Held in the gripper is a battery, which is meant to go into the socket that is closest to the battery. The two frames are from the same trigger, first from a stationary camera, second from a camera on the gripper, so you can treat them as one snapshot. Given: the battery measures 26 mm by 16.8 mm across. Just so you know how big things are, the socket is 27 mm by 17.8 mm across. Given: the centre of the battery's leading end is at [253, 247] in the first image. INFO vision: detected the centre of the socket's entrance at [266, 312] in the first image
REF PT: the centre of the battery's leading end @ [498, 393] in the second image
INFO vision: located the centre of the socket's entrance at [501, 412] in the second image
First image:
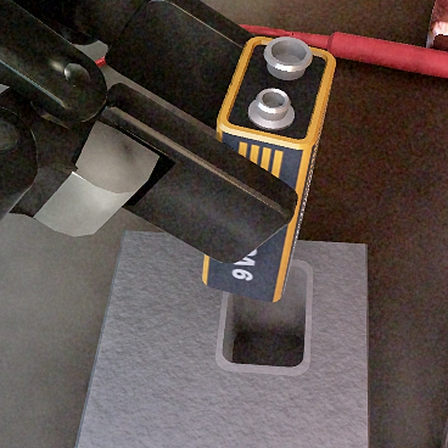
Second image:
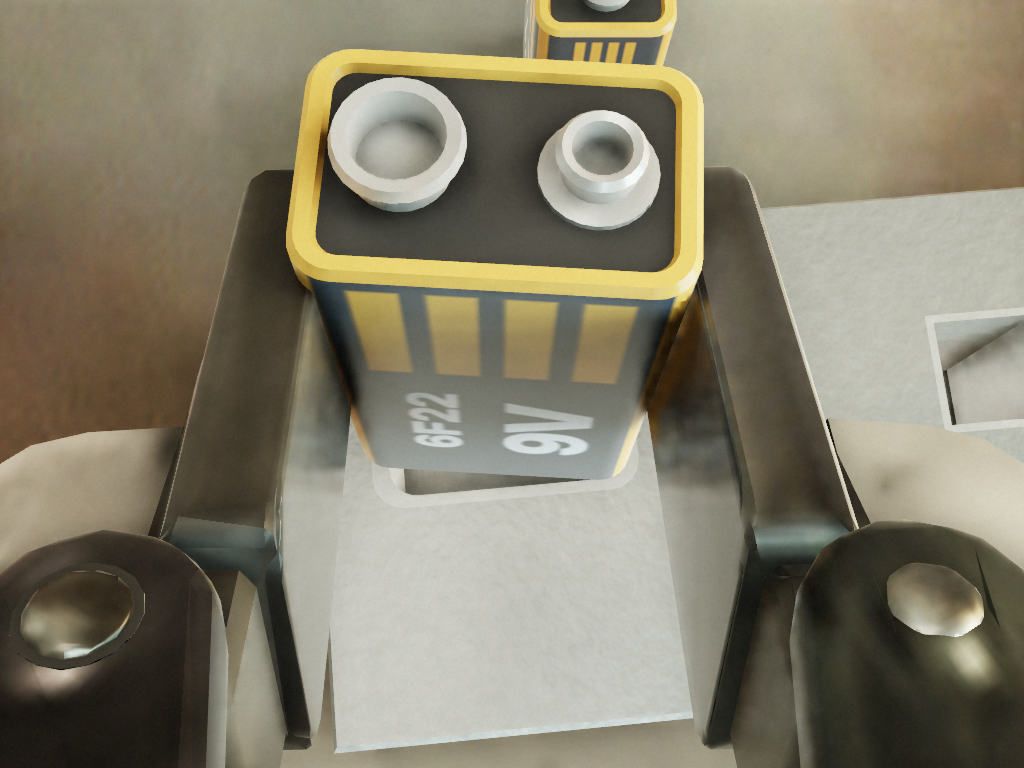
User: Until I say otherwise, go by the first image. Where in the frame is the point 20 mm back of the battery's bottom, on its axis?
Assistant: [263, 183]
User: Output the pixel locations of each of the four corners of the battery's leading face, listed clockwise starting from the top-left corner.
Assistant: [229, 193], [304, 211], [280, 307], [198, 286]
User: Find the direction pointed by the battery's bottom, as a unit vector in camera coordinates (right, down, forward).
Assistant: [-0.07, 0.69, 0.72]
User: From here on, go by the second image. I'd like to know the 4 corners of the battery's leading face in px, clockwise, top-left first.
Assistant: [375, 307], [632, 322], [628, 483], [358, 468]
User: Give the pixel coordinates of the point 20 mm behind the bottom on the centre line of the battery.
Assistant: [498, 315]
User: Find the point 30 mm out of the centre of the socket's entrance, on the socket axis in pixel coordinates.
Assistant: [504, 347]
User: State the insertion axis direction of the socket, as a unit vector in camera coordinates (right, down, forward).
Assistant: [-0.02, 0.22, 0.97]
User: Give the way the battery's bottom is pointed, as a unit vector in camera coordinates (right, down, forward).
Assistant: [-0.01, 0.33, 0.94]
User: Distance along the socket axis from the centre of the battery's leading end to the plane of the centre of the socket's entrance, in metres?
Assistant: 0.022 m
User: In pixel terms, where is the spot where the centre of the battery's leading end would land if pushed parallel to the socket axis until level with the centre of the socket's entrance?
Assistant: [496, 434]
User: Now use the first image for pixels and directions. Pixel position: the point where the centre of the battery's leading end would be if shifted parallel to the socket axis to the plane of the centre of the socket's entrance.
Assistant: [254, 309]
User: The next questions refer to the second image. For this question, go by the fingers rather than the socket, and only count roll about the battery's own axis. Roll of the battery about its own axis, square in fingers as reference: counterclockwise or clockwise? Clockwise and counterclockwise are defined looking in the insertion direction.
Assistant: clockwise
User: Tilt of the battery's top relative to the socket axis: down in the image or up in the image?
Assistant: up
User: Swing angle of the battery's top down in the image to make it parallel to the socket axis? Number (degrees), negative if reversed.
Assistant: +6
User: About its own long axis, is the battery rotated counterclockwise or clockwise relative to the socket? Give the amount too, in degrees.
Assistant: 9° clockwise
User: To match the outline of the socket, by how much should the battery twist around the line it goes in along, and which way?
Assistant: Anticlockwise, 9°.
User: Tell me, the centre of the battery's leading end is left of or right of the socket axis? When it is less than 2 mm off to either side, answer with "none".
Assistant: none
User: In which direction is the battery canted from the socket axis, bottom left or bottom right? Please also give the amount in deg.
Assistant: 0°
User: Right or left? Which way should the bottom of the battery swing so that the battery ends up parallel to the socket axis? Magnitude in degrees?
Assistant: 0°
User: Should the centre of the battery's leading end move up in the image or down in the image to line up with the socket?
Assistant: up
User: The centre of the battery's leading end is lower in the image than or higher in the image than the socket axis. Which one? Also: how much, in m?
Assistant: 0.003 m lower
